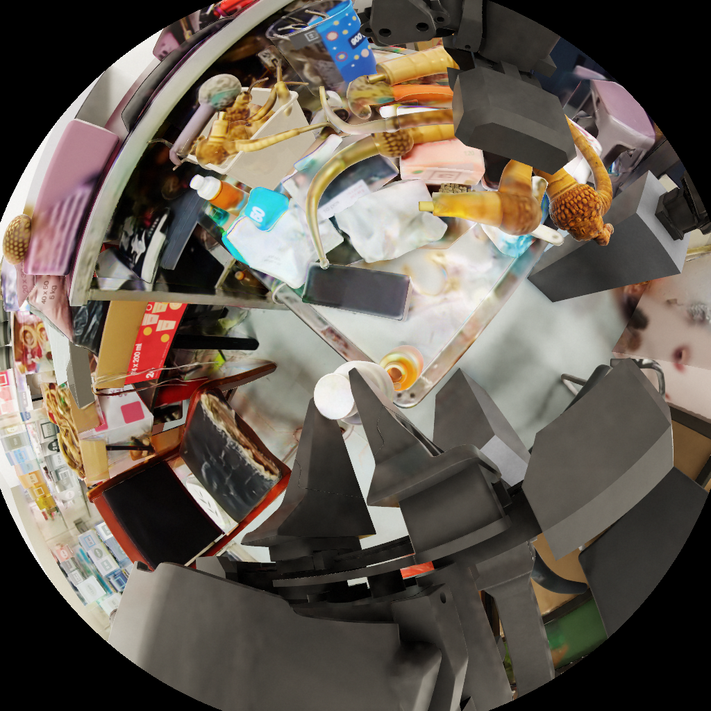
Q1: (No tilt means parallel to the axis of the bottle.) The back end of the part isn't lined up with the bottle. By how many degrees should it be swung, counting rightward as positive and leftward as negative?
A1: +6°

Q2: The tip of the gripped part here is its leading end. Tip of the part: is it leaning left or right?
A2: Right.

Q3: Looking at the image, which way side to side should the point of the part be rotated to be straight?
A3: Left

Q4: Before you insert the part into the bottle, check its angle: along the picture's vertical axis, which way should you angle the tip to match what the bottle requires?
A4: Up

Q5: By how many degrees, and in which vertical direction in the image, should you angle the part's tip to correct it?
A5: 9° up

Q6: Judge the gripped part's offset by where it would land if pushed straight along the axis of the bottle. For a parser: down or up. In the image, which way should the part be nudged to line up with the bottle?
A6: up

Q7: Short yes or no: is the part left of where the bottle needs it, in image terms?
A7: No

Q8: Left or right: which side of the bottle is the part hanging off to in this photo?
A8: right
